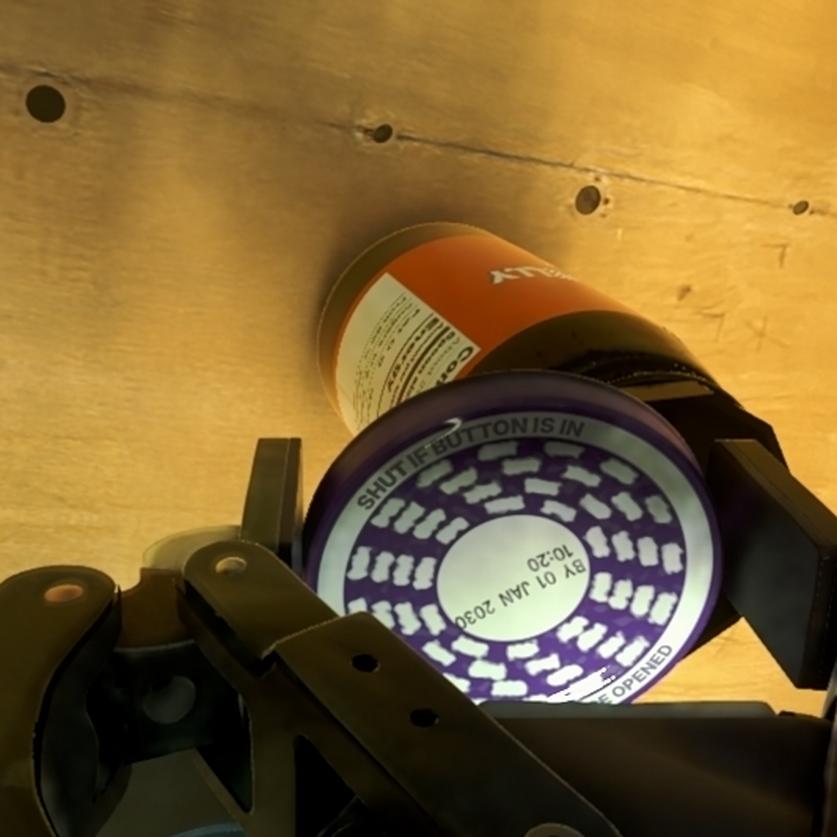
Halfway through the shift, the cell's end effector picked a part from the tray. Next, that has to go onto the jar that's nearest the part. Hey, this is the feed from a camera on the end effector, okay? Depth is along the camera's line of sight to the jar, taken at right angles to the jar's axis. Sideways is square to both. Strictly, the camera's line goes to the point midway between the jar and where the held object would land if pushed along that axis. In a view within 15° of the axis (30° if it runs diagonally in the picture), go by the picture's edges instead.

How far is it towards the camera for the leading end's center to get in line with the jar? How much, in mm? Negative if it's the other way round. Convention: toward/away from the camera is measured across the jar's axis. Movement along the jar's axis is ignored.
-34.5
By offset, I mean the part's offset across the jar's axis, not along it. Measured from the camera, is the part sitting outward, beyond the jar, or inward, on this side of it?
Inward
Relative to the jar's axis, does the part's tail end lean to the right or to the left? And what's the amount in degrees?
13° left
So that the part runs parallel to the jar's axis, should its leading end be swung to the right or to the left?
Left
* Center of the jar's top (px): [658, 541]
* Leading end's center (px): [505, 553]
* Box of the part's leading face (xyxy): [300, 368, 710, 709]
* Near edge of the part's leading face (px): [371, 419]
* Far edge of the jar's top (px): [735, 623]
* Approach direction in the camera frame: [-0.28, -0.33, 0.90]
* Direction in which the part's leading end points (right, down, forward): [-0.04, -0.43, 0.90]
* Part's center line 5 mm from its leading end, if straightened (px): [518, 568]
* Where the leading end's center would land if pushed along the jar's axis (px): [472, 513]
